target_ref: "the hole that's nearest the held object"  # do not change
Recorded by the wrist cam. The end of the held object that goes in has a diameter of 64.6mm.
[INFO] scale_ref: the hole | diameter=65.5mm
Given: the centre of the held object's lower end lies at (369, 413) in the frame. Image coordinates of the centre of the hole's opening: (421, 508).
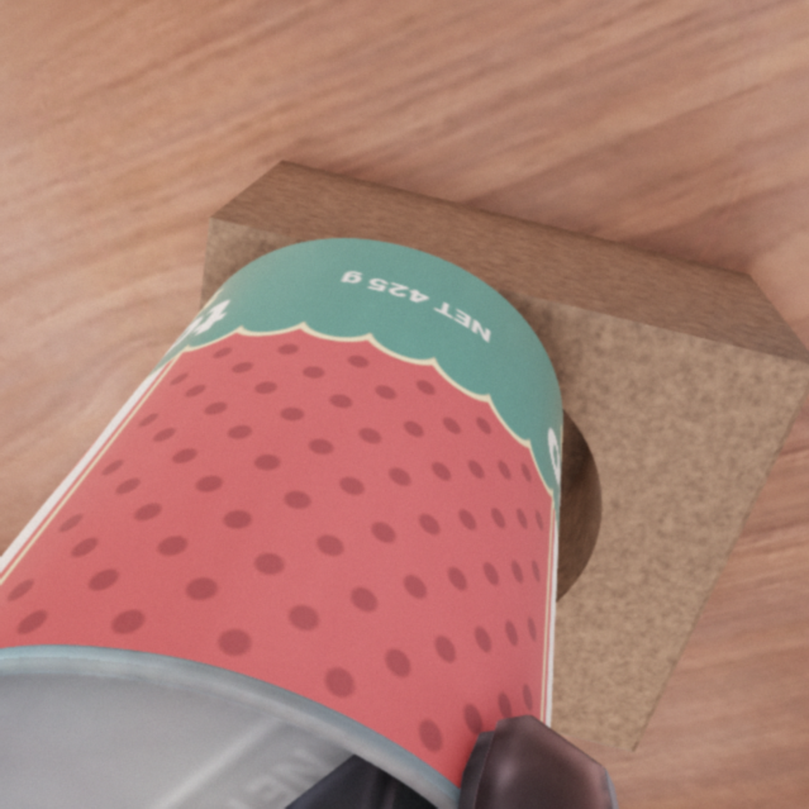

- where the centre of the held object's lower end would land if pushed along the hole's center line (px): (374, 399)
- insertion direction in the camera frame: [0.11, -0.44, 0.89]
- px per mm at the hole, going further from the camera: 4.5
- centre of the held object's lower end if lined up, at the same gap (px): (418, 524)
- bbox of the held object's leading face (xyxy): [187, 235, 563, 555]
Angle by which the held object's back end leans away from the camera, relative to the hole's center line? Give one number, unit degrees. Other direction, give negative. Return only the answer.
+7
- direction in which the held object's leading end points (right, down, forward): [0.17, -0.54, 0.82]
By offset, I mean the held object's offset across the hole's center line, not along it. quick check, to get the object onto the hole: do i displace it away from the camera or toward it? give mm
away from the camera, 19.7 mm
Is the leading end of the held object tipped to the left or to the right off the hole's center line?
right
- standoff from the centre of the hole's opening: 5.6 mm
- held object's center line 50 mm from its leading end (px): (285, 639)
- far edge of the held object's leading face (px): (341, 548)
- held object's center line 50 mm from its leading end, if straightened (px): (305, 604)
